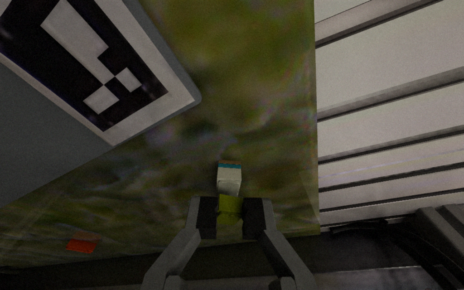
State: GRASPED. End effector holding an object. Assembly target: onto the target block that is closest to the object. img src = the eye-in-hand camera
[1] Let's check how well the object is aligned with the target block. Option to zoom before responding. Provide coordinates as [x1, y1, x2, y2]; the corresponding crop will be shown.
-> [180, 150, 280, 250]
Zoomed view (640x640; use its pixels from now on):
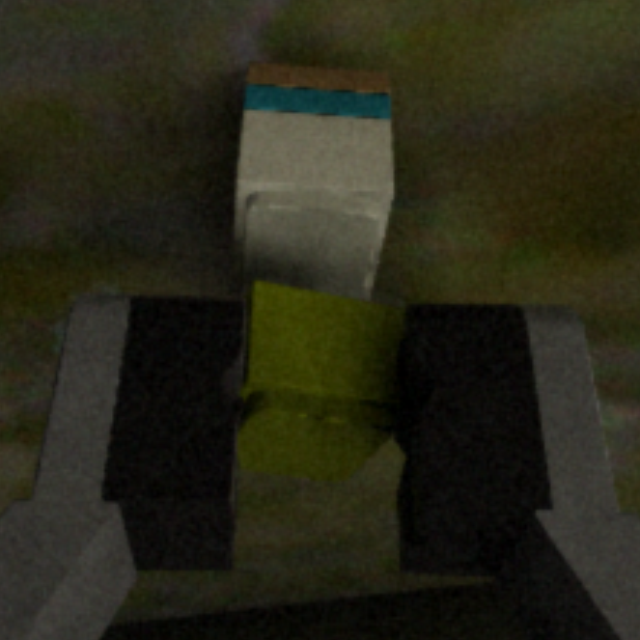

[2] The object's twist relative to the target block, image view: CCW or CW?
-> CW

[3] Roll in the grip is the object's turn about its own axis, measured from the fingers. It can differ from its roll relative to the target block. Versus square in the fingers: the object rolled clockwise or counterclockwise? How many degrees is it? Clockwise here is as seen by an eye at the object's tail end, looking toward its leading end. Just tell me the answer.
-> clockwise, 17°

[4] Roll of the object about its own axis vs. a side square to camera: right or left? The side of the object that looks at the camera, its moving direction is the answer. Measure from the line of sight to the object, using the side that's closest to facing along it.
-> right
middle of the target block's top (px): [305, 270]
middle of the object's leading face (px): [305, 330]
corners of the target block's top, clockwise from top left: [244, 205], [383, 214], [358, 327], [236, 320]
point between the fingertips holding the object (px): [324, 315]
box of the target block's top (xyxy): [236, 205, 383, 327]
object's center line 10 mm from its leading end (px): [302, 432]
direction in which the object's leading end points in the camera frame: [0.00, -0.69, 0.73]
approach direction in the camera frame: [0.01, -0.66, 0.75]
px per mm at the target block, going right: 9.5
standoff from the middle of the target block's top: 7.0 mm
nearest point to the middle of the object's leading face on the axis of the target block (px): [303, 331]
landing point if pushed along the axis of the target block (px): [307, 269]
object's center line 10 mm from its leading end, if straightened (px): [301, 430]
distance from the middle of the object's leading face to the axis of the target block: 0.3 mm
